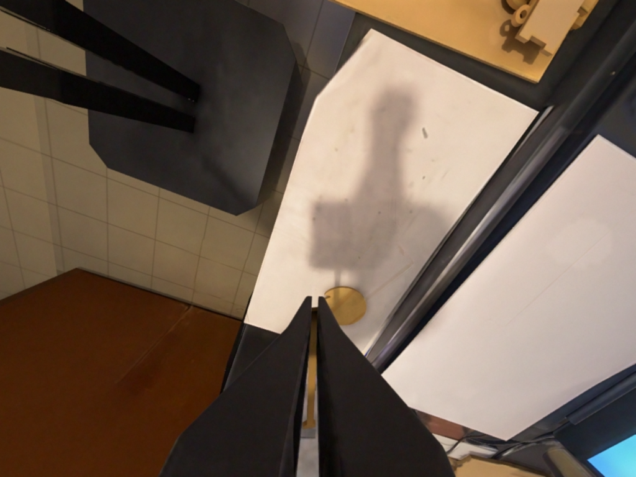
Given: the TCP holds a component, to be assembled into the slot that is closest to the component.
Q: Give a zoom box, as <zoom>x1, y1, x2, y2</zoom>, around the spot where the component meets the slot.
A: <zoom>270, 377, 370, 477</zoom>
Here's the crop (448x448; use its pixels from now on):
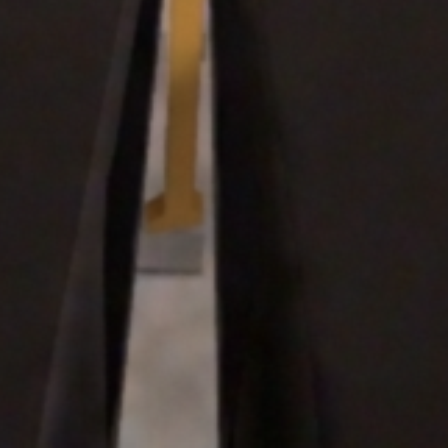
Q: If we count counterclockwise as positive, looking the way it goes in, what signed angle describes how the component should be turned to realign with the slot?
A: -9°
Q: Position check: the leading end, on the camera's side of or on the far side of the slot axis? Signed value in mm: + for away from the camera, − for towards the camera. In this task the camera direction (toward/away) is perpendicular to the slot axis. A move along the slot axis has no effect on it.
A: -4
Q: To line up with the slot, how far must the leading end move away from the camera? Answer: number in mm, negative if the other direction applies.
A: 4
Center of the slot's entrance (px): x=169, y=254
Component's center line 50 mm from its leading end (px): x=181, y=28
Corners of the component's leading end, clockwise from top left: x=145, y=213, x=202, y=202, x=204, y=224, x=146, y=235
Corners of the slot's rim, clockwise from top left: x=136, y=232, x=204, y=234, x=204, y=275, x=133, y=274
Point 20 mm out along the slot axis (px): x=173, y=191
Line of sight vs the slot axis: 23°
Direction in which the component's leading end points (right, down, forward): [-0.04, 0.93, 0.36]
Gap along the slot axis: 21 mm
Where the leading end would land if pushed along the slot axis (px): x=170, y=286
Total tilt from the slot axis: 1°
